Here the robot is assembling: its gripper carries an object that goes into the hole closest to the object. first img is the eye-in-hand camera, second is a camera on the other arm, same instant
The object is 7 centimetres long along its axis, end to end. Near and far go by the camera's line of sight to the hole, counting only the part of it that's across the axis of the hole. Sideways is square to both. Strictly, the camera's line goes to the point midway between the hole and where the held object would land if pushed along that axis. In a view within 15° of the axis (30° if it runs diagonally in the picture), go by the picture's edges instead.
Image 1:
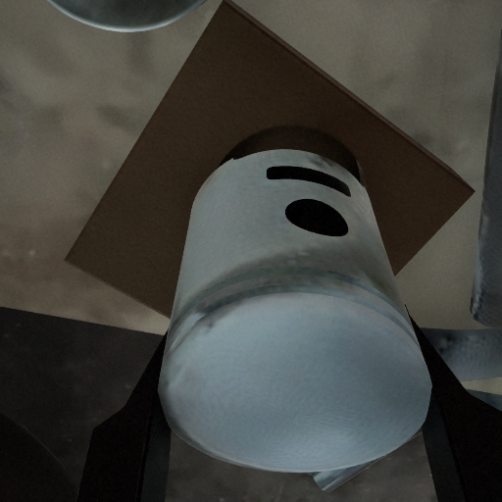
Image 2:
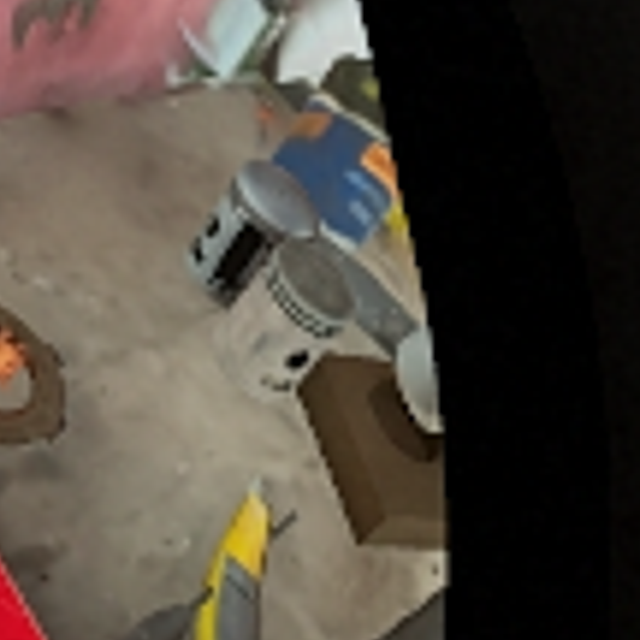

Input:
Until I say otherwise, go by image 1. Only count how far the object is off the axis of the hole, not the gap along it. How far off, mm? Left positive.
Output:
3.3 mm

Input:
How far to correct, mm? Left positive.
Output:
-3.3 mm

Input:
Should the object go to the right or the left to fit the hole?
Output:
It should go to the right.

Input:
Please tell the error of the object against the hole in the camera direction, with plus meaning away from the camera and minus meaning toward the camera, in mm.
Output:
-4.3 mm

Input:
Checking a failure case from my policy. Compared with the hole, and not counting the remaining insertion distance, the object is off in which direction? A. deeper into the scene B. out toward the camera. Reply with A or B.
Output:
B

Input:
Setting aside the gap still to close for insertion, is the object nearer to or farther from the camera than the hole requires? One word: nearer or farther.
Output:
nearer

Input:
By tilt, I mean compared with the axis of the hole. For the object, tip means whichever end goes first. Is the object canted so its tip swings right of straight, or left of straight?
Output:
Right

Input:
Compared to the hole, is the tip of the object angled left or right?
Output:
Right.

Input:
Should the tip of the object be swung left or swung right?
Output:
It should be swung left.

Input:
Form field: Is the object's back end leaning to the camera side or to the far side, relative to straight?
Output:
The back end leans 10.2° to the far side.

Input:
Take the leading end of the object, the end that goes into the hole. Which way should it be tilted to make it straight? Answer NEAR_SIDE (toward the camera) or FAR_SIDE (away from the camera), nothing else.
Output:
FAR_SIDE

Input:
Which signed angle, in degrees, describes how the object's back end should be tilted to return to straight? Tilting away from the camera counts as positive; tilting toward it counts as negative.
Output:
-10.2°
